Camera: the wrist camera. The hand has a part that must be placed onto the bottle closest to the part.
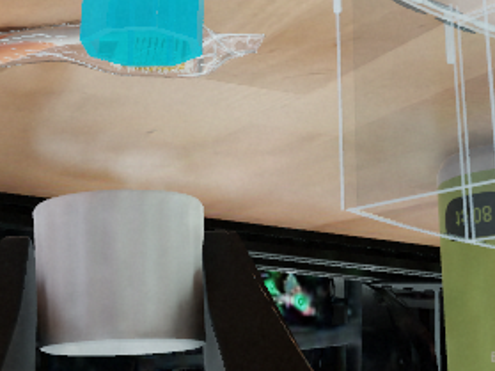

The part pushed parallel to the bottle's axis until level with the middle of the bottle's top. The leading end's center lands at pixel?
(126, 48)

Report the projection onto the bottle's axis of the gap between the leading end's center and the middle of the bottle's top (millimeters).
23.0 mm

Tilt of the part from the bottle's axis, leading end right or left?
left

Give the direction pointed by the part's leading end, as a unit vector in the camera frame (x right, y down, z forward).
[-0.04, -0.92, 0.39]

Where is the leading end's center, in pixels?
(118, 207)

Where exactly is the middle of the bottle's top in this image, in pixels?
(141, 47)

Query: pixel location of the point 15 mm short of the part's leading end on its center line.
(122, 322)

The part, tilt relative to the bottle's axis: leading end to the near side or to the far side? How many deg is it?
far side, 1°

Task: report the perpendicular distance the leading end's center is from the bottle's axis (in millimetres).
2.1 mm
